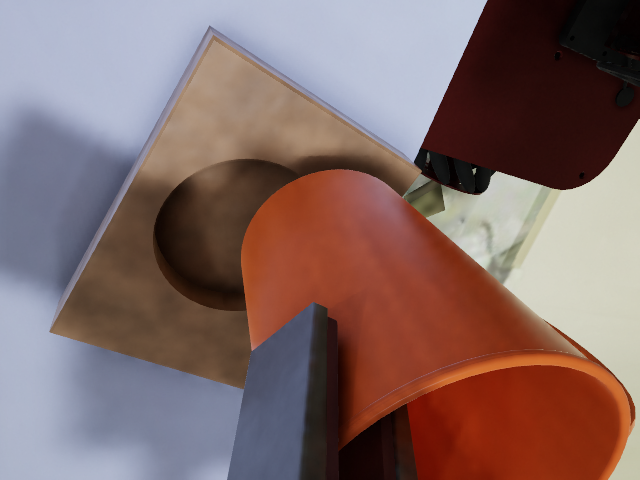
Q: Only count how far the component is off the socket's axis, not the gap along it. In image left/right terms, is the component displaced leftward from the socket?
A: No

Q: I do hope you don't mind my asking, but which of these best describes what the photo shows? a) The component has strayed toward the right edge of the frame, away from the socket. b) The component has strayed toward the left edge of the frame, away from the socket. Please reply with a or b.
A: a
